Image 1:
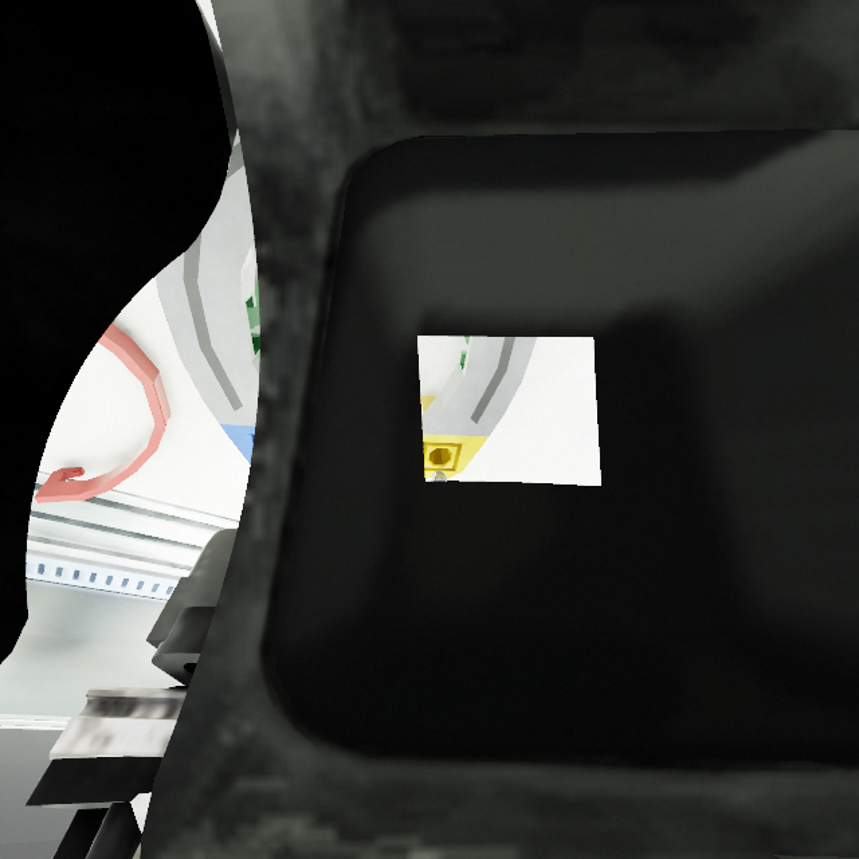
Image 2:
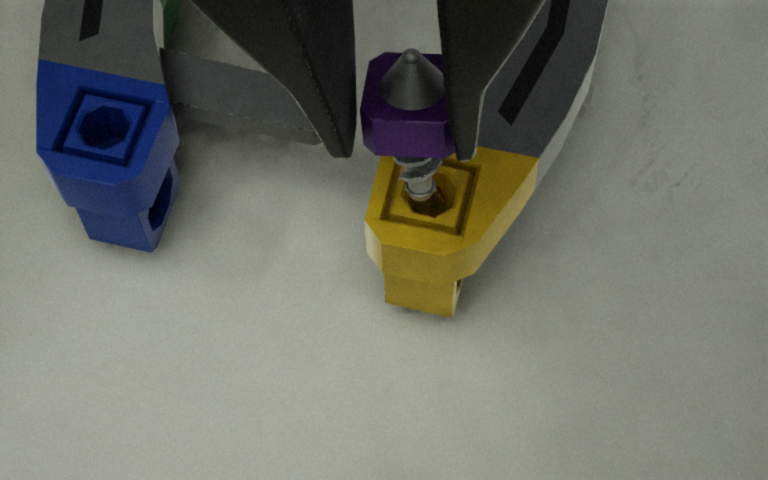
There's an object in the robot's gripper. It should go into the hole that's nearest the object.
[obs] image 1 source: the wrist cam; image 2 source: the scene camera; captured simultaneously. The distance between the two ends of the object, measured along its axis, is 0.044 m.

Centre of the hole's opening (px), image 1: x=440, y=457
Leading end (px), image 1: x=438, y=474
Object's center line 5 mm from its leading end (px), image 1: x=438, y=479
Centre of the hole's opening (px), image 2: x=430, y=191
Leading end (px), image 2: x=420, y=193
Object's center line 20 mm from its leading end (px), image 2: x=416, y=133
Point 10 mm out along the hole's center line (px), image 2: x=430, y=170
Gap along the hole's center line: 7.3 mm
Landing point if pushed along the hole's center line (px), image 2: x=420, y=209
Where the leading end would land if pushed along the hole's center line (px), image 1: x=436, y=464

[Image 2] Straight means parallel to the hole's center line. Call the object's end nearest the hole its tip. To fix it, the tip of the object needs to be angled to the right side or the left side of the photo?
It needs to be angled to the left side.

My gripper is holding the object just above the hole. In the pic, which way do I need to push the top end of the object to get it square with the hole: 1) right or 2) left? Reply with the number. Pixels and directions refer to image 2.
1

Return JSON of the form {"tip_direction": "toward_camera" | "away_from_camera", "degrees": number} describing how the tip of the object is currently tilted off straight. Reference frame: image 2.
{"tip_direction": "toward_camera", "degrees": 11}

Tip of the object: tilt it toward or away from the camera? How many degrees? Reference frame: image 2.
Away, 11°

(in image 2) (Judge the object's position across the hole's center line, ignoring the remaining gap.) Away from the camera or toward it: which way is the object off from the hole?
toward

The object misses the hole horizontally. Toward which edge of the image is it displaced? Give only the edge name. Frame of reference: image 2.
left

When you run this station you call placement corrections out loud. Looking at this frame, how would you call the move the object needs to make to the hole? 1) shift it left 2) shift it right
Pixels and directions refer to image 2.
2

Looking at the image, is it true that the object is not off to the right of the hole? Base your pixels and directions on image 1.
Yes

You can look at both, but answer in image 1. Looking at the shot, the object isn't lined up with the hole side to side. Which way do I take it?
Right
